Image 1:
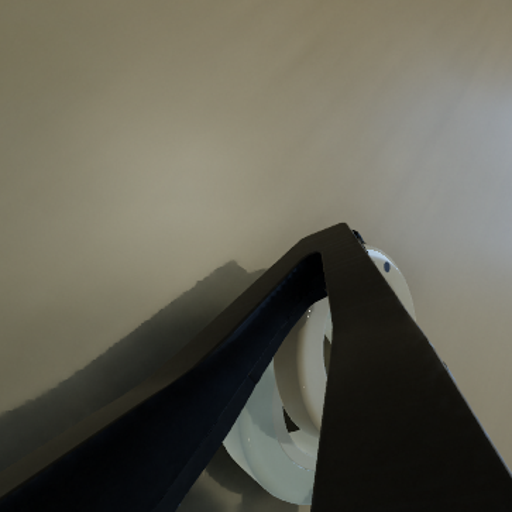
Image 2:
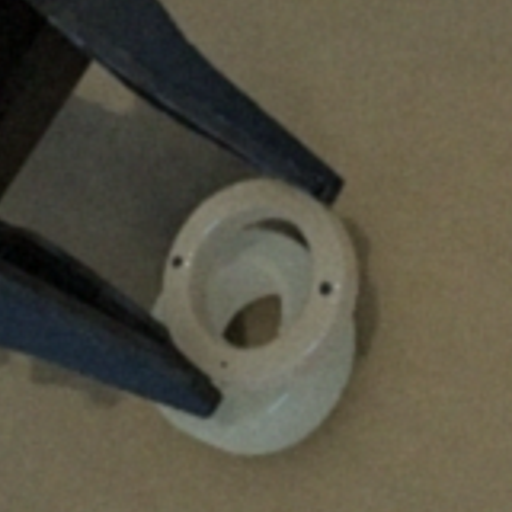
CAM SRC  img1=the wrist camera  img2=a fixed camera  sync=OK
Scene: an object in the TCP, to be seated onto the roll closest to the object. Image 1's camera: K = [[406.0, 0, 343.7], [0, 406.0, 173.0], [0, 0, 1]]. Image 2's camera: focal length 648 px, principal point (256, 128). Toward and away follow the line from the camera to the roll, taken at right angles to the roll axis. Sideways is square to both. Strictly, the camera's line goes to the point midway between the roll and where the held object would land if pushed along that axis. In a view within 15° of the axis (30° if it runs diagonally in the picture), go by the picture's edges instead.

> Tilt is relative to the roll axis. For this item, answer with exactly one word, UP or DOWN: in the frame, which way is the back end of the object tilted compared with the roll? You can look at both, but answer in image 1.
UP
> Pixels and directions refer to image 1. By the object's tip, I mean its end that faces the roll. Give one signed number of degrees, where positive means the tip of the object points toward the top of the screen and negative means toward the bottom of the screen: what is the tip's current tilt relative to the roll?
-4
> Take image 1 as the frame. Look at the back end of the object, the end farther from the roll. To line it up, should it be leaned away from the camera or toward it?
Toward it
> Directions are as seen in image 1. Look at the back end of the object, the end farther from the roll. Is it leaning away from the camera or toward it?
Away
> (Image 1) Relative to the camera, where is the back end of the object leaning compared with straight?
Away from the camera
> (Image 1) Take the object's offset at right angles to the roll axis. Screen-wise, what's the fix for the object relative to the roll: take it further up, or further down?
Take it further down on the screen.
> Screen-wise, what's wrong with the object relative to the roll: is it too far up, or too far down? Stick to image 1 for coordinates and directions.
It's too far up on the screen.
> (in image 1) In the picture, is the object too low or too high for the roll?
It's too high in the picture.
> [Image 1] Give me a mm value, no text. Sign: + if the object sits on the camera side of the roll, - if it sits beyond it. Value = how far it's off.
6.1
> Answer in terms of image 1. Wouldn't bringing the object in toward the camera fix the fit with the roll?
No
